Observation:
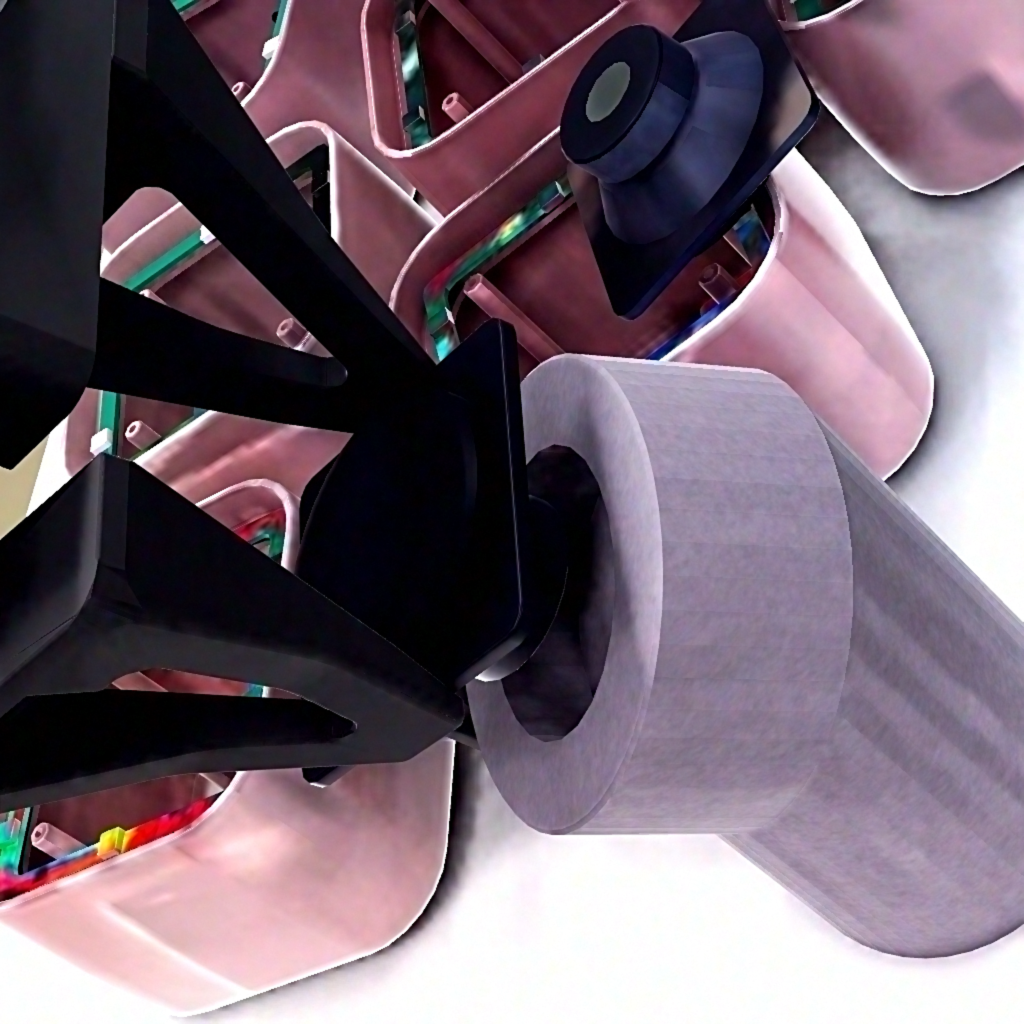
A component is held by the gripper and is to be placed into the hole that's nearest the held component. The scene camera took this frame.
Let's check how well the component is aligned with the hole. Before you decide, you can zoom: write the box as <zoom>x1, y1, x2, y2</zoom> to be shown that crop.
<zoom>190, 270, 790, 870</zoom>
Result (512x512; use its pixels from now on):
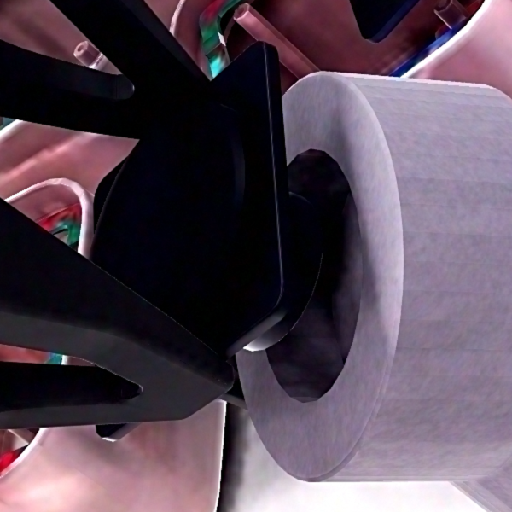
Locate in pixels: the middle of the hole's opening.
(306, 275)
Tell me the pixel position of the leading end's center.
(275, 273)
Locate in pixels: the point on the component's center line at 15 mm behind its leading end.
(204, 248)
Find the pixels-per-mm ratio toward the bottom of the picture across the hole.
5.8
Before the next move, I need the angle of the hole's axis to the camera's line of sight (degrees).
66
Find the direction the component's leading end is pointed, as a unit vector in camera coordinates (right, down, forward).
[0.80, 0.30, 0.52]
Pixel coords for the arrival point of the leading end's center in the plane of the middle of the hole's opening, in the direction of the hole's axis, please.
(306, 274)
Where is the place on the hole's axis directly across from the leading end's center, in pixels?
(276, 274)
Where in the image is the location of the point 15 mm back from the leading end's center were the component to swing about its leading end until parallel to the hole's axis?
(193, 270)
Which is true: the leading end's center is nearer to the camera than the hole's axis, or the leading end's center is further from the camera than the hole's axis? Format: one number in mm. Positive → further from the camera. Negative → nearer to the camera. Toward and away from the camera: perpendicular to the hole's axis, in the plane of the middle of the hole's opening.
0
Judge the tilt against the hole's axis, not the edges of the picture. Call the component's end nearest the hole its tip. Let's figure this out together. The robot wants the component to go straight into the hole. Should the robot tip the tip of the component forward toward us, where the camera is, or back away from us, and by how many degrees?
Forward toward us, 10 degrees.
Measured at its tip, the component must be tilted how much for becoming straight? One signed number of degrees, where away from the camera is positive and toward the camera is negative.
-10°
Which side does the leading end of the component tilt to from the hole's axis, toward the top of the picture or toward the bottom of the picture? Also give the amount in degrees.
15 degrees down
